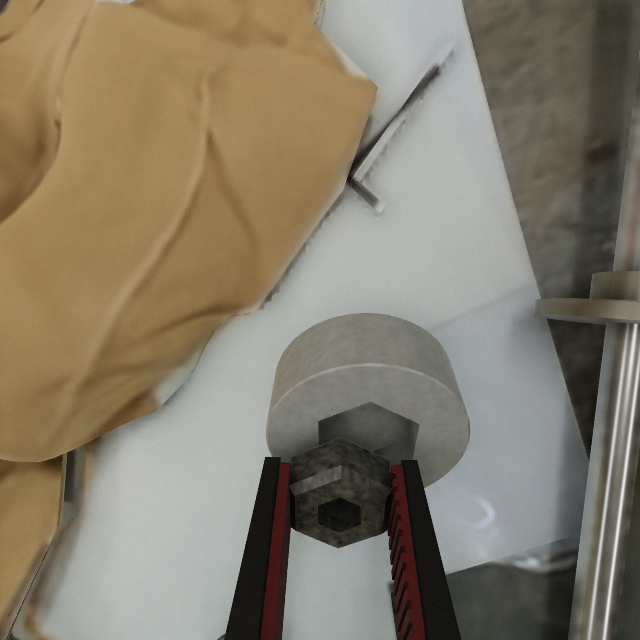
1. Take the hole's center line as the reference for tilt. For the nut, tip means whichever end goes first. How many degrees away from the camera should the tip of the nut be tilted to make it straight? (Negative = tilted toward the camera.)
-7°
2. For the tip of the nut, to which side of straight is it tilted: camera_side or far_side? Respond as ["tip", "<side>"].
["tip", "far_side"]
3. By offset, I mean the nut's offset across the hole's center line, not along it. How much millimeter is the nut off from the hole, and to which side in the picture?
9 mm to the left
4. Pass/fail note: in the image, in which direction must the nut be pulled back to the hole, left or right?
Right
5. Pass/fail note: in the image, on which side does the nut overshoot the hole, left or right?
Left
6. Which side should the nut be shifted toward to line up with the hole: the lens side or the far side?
the lens side
